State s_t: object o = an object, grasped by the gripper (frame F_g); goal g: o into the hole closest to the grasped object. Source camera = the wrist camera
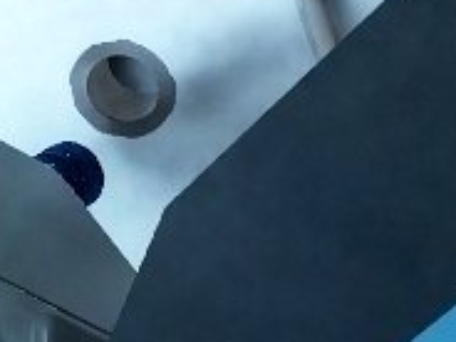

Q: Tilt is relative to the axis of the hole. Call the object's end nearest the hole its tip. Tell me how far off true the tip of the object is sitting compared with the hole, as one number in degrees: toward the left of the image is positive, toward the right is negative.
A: -11.7°
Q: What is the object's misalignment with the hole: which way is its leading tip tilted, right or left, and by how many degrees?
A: Right, 11.7 degrees
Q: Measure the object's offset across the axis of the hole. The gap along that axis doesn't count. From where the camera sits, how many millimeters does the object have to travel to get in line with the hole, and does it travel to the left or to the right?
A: 3 mm, to the right
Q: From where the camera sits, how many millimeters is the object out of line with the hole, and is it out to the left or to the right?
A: 3 mm, to the left
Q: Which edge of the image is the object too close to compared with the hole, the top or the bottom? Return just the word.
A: bottom
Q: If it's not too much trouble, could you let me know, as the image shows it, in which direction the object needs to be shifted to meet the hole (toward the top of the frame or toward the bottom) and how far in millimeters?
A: Toward the top of the frame, 7 mm
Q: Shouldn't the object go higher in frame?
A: Yes
